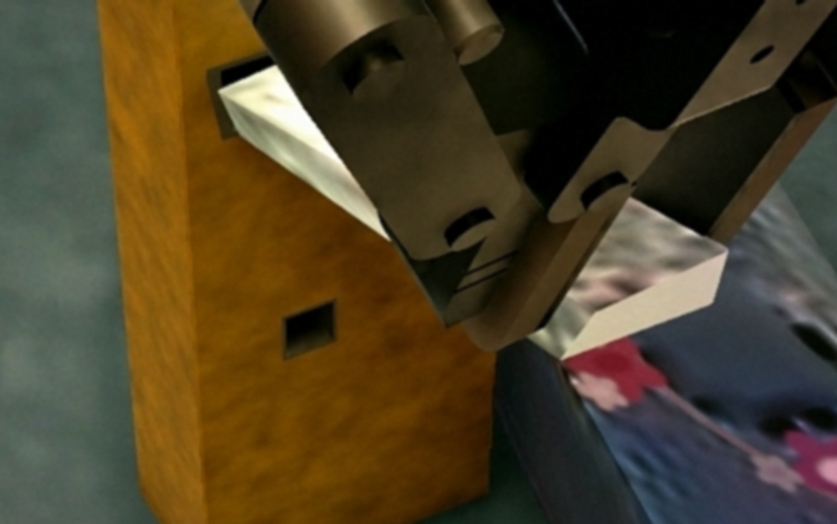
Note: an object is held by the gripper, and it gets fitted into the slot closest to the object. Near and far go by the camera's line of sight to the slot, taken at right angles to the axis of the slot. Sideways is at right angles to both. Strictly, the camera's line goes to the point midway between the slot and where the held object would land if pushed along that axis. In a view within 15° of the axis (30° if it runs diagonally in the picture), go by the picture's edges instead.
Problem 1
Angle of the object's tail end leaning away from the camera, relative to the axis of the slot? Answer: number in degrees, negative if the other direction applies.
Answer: -10.5
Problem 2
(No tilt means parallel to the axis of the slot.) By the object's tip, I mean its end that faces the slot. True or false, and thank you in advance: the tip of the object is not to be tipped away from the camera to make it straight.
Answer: True
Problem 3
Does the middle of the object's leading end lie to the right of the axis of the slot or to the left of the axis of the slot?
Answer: Left
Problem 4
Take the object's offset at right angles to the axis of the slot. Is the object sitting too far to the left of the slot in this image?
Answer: Yes
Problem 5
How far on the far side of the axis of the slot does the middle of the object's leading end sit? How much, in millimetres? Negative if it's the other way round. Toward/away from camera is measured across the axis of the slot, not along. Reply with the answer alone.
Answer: -5.2
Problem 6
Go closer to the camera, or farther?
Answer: Farther.
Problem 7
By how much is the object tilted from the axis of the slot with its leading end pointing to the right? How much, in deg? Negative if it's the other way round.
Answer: -12.1
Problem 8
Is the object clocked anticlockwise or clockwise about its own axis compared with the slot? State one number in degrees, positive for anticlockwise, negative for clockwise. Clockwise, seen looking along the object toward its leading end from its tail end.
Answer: 1.4
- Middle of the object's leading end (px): [284, 85]
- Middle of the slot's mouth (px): [305, 75]
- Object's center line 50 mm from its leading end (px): [499, 216]
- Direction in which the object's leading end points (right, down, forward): [-0.51, -0.40, 0.76]
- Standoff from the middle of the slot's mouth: 4.1 mm
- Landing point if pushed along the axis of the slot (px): [271, 68]
